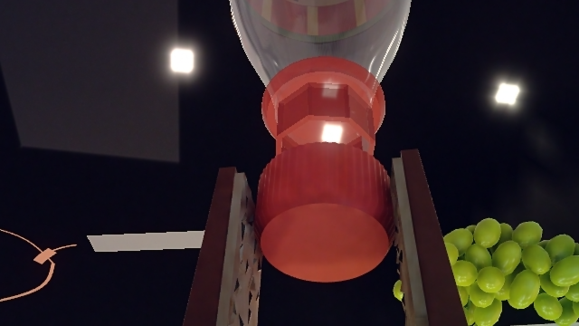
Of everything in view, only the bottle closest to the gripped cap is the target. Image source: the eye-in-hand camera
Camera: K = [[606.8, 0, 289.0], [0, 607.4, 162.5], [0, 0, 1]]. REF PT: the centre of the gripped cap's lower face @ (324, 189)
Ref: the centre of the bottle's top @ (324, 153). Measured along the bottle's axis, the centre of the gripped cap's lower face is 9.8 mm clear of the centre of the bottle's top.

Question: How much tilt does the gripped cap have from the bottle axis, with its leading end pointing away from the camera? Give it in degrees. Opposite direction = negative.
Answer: 0

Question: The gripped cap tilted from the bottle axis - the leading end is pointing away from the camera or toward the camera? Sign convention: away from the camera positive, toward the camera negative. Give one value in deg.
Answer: 0
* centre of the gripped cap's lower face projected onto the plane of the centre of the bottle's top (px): (323, 160)
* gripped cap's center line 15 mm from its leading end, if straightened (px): (325, 241)

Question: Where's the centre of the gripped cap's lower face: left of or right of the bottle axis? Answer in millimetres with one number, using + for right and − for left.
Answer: -0.2

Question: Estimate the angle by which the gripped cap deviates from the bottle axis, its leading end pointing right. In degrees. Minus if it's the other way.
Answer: +1

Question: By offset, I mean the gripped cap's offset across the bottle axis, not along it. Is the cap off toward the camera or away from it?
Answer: away
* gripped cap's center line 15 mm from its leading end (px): (324, 241)
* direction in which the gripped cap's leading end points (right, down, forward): [0.04, -0.70, 0.71]
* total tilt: 1 degree
